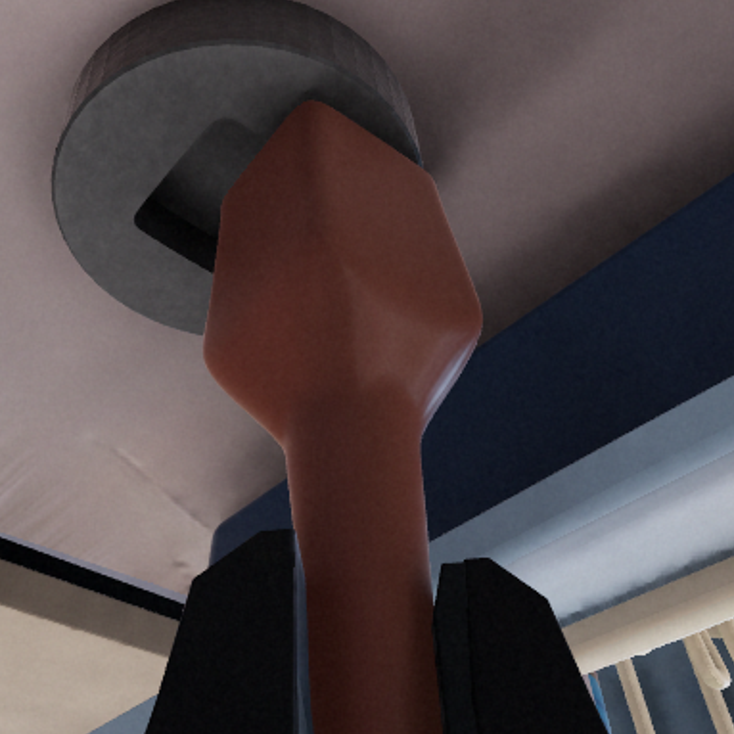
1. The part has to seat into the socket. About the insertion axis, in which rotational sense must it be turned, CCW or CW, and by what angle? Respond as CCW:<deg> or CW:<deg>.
CW:4
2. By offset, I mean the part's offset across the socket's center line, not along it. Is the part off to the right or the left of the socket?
It's off to the right.
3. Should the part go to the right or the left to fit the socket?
It should go to the left.
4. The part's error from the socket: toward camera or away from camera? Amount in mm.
Toward camera, 6.7 mm.
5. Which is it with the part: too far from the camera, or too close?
Too close to the camera, 6.7 mm.
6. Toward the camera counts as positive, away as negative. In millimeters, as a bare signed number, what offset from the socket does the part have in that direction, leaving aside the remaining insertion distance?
6.7
